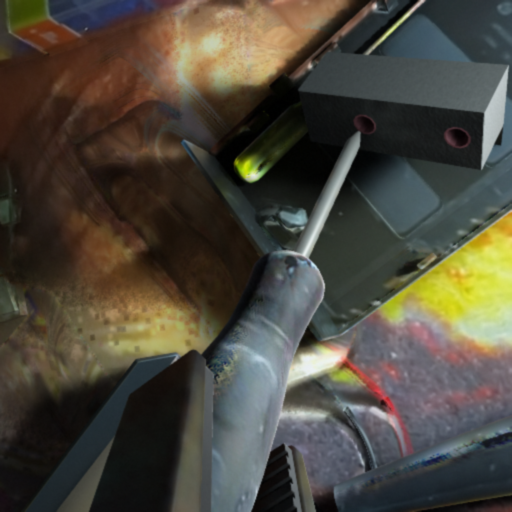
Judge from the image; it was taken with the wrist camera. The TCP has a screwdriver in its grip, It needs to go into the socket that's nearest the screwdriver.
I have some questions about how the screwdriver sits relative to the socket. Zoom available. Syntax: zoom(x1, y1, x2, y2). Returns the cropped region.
zoom(280, 90, 380, 190)
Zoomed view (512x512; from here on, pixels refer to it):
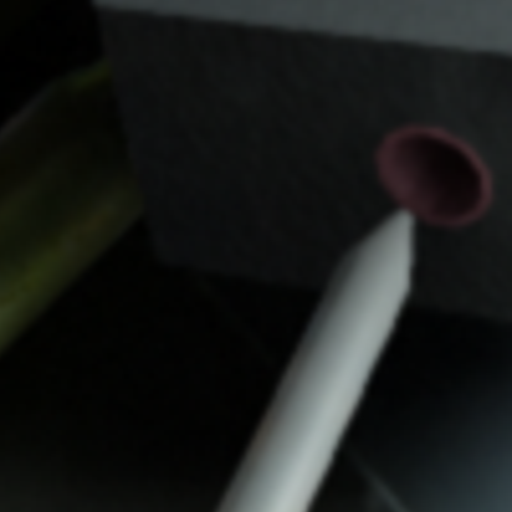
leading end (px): [401, 218]
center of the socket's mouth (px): [433, 176]
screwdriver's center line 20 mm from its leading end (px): [328, 368]
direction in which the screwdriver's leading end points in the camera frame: [0.39, -0.68, 0.62]
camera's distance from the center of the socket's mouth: 22.6 cm
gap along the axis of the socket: 3.7 mm
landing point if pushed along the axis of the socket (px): [421, 188]
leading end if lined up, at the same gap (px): [413, 207]
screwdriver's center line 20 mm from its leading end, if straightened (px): [288, 392]
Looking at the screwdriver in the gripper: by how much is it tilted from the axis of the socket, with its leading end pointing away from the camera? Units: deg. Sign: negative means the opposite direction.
+12
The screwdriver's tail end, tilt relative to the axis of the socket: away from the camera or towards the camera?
towards
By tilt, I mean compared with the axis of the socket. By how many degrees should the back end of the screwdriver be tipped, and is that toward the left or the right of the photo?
4°, toward the left.
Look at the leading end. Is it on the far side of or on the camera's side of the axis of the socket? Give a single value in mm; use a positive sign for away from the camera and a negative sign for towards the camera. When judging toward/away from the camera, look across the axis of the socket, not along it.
+1.8
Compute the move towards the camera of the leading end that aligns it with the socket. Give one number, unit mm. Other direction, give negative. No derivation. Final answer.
+1.8
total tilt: 13 degrees
